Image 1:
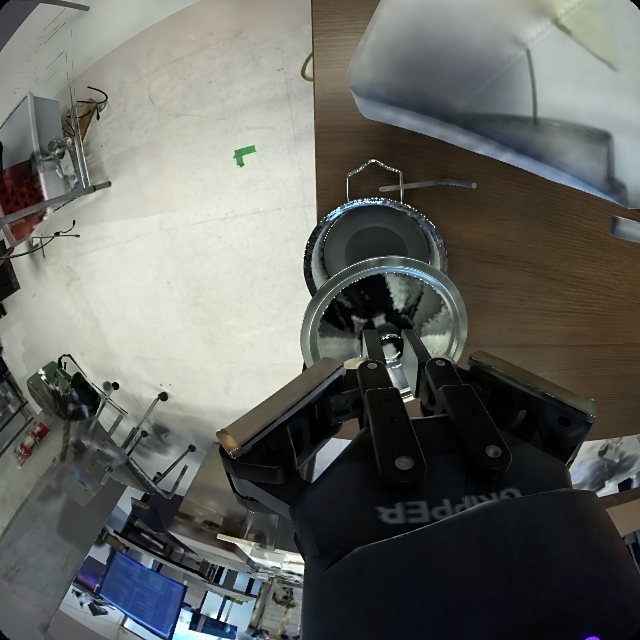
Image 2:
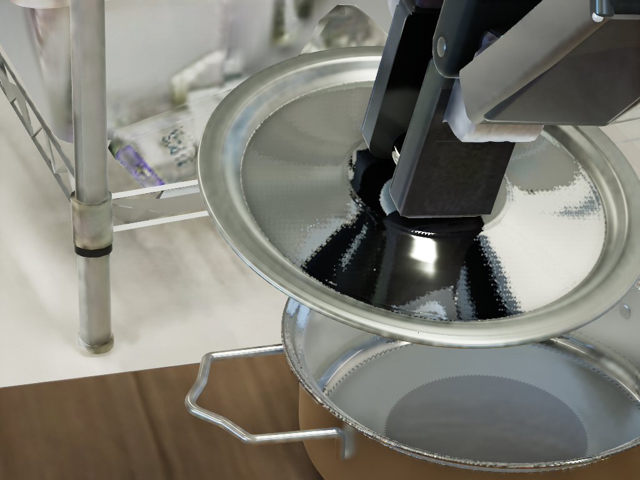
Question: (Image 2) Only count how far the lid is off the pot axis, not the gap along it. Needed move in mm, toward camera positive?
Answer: -16 mm
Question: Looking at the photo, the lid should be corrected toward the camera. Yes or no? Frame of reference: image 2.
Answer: No
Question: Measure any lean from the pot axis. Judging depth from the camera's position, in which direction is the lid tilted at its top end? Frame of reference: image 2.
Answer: Toward the camera's position
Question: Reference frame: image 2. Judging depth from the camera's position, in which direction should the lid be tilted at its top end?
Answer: Away from the camera's position
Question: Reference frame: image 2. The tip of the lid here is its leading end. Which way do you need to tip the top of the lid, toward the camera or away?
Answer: away
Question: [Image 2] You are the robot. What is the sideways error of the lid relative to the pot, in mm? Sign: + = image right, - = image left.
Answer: -18 mm
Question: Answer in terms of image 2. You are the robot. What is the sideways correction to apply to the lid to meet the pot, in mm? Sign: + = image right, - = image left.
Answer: +18 mm
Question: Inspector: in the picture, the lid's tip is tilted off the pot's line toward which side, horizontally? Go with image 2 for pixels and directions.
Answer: Left
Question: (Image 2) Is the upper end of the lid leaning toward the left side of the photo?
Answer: No
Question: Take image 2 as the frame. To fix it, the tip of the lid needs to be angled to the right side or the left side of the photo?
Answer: It needs to be angled to the right side.
